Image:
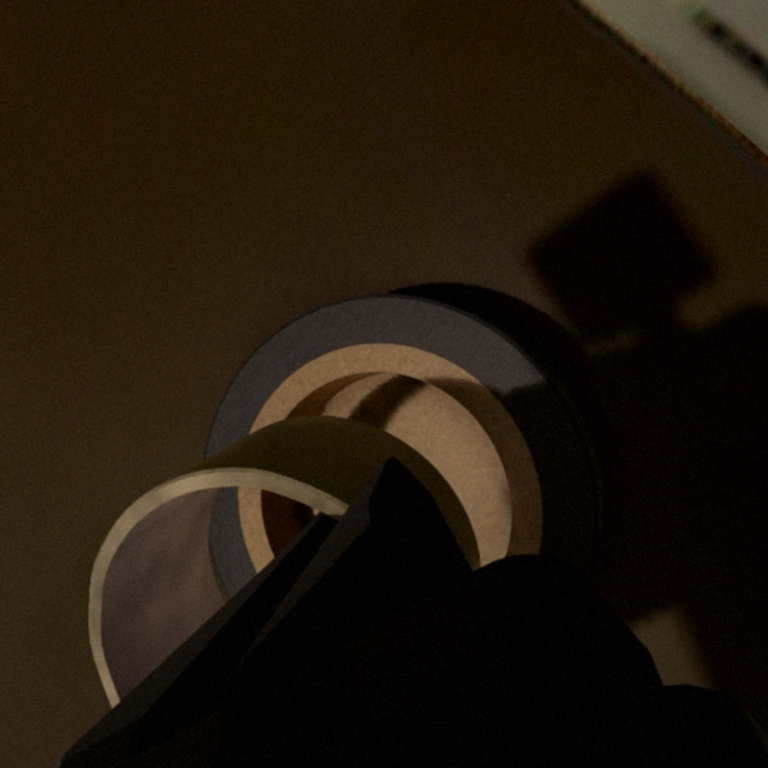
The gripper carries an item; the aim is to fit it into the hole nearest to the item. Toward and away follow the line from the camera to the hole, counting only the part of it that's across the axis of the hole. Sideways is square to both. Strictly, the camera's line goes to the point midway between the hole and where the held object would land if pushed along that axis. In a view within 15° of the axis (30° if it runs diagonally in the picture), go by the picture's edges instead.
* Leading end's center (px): (330, 561)
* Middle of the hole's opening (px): (377, 505)
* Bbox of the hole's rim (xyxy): [260, 371, 511, 638]
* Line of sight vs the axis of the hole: 24°
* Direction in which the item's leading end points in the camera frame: [0.26, -0.19, 0.95]
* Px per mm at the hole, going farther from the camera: 2.8
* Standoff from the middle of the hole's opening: 33.7 mm
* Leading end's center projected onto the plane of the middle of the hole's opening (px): (374, 532)
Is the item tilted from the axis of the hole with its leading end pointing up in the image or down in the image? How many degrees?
Up, 11°
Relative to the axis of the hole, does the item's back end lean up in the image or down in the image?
Down
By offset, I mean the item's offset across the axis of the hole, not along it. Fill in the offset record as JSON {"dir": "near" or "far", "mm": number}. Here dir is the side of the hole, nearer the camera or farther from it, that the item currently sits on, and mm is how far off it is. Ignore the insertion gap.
{"dir": "far", "mm": 5.6}
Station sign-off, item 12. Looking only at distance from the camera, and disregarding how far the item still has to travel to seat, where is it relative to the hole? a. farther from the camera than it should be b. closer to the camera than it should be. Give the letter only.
a
